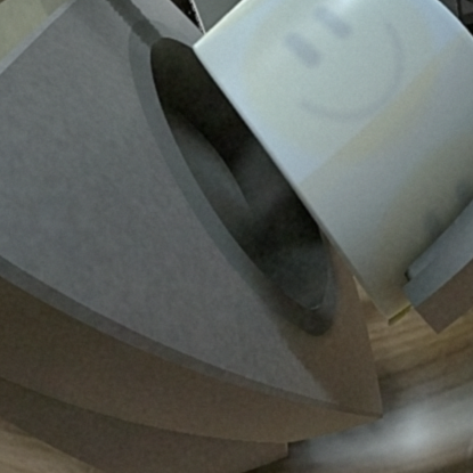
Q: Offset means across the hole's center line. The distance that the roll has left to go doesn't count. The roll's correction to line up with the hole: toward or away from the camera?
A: Away

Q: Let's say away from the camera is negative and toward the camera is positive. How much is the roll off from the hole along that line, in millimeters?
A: +5.1 mm

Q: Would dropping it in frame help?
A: No

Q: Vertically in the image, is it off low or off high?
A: Low

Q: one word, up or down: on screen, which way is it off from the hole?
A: down

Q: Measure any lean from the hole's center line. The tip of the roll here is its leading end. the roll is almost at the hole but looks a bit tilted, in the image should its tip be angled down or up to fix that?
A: its tip should be angled up.

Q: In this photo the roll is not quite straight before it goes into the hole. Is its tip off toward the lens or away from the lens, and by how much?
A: Toward the lens, 8°
